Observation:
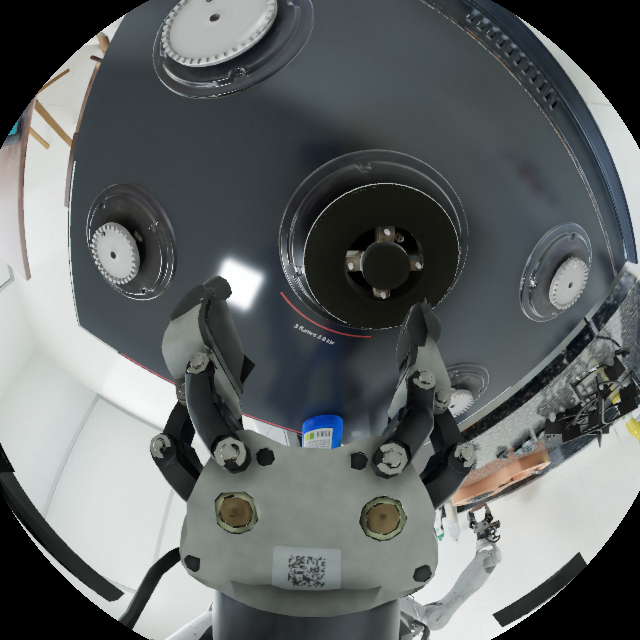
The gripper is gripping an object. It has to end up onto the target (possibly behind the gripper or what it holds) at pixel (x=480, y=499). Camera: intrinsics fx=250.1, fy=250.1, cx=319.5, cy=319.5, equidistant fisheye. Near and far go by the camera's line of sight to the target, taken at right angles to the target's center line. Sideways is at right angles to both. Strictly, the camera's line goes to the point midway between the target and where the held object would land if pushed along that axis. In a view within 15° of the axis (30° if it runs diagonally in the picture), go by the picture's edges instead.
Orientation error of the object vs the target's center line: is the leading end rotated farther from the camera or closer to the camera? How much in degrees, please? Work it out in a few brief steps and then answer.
If it were straight, the object would be seen about 86° from end-on
It's seen about 105° from end-on
Its back end leans 105 - 86 = 19° farther from the camera, so its leading end points closer to the camera
So: 19° closer
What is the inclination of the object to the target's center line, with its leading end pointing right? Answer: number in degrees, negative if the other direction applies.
-11
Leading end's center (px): (477, 507)
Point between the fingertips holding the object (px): (477, 506)
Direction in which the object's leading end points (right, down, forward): [-0.30, -0.71, 0.64]
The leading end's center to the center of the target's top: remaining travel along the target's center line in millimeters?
Hard to tell from this far: about 0 to 108 mm. A closer look would settle it.
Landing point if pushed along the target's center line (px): (476, 501)
